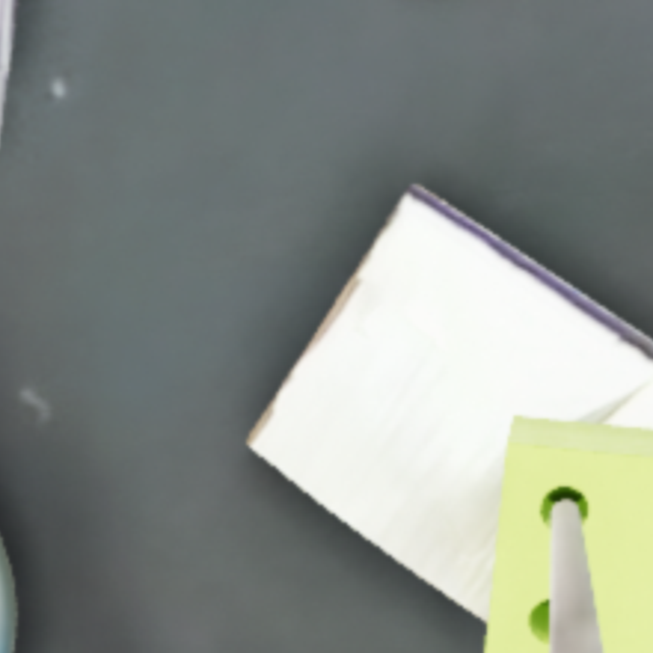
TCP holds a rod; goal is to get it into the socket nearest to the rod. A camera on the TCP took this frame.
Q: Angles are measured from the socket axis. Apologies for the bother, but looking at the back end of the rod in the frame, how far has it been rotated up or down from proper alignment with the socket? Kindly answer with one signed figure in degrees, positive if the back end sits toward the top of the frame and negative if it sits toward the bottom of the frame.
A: +5°
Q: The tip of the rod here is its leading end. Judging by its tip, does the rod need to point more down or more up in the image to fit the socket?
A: up
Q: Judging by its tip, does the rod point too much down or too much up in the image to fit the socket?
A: down
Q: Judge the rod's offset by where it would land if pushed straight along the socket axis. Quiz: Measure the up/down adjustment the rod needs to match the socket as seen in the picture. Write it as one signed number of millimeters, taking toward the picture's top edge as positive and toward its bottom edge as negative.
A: -3.9 mm
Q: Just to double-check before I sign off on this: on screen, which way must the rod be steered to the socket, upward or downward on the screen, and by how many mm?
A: Downward, 3.9 mm
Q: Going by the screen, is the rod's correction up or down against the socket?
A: The correction is down on the screen.
